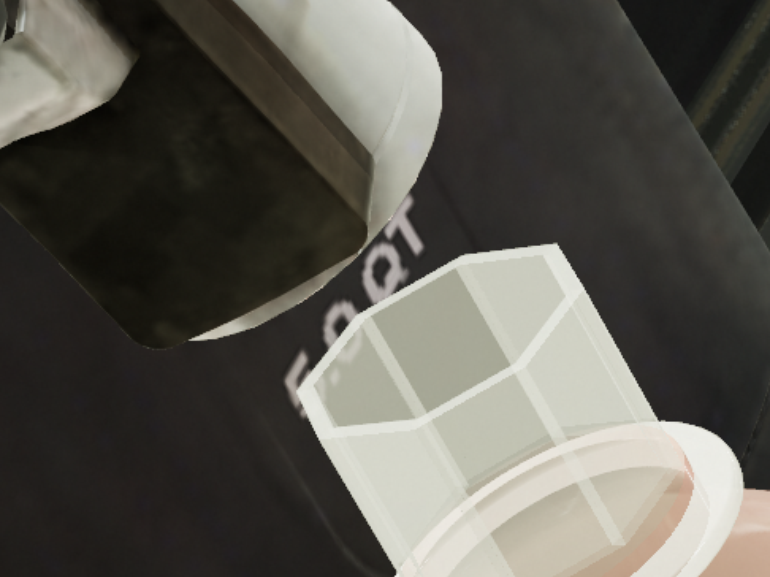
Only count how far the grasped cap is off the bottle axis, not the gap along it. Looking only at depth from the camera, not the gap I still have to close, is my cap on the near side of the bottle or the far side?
It's on the near side.
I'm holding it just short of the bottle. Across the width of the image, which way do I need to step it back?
To the right.
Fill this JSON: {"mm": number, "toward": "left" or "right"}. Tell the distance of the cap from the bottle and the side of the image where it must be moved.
{"mm": 4.5, "toward": "right"}
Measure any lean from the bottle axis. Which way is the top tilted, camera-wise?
Toward the camera.
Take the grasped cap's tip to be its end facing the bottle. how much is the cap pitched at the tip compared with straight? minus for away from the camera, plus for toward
-10°
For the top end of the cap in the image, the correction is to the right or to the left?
right
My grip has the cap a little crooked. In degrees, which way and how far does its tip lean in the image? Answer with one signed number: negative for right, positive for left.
-11°
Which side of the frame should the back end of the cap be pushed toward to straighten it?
Right
